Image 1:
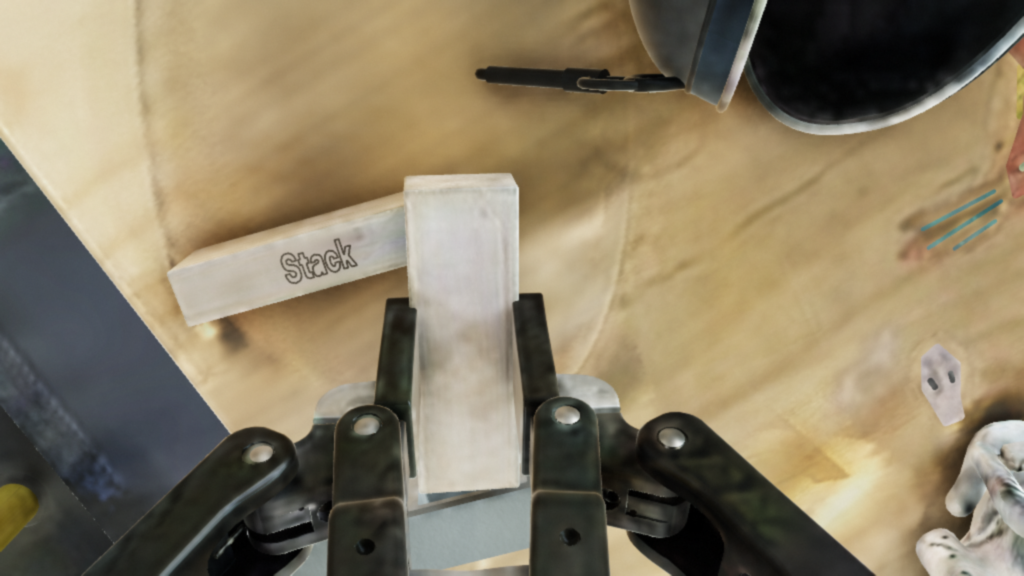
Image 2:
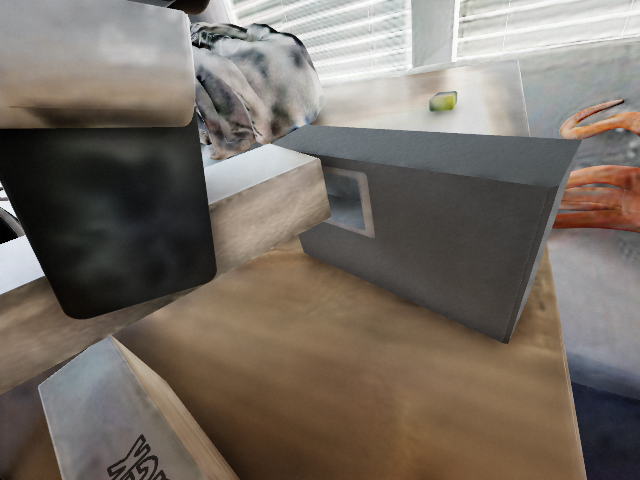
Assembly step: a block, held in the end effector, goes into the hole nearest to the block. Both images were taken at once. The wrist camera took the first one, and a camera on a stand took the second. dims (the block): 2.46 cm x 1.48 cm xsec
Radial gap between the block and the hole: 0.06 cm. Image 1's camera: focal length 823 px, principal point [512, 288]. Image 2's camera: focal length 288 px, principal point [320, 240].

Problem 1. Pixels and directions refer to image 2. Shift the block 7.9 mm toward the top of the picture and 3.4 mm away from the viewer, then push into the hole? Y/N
No. That move goes the wrong way. Swing the block's tail end 10° toward the bottom of the picture and 8° toward the viewer, pivoting on its leading end. Move the block 7.9 mm toward the bottom of the picture and 3.4 mm away from the viewer. Then push it straight in.
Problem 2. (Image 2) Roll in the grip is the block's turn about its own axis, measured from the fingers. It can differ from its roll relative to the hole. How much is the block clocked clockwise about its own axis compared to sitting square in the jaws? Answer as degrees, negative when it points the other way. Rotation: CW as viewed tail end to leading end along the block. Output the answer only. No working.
-3
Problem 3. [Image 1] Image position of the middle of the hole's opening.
[466, 477]
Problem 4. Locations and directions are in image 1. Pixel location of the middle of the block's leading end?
[468, 475]
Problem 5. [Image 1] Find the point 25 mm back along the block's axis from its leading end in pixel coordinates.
[465, 385]
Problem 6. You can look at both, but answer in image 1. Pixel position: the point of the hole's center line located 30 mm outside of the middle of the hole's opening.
[437, 375]
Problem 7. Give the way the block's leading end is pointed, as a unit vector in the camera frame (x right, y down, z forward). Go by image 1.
[0.01, 0.94, 0.34]
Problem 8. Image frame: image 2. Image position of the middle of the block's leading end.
[299, 177]
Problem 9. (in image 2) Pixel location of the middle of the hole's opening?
[324, 196]
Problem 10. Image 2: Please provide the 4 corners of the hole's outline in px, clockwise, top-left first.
[285, 164], [357, 178], [365, 231], [300, 209]
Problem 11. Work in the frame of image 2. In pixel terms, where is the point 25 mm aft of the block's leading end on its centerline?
[206, 219]
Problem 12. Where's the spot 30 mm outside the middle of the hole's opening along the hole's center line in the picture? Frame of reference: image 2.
[239, 263]
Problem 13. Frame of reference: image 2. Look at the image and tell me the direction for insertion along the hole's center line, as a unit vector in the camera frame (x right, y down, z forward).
[0.65, -0.58, 0.49]
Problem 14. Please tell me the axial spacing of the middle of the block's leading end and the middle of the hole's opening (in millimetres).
5.2
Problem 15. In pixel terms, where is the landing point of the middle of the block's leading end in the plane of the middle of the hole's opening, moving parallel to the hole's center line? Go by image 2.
[313, 168]
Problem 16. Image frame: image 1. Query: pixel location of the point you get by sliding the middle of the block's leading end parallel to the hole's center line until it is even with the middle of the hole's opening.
[473, 492]
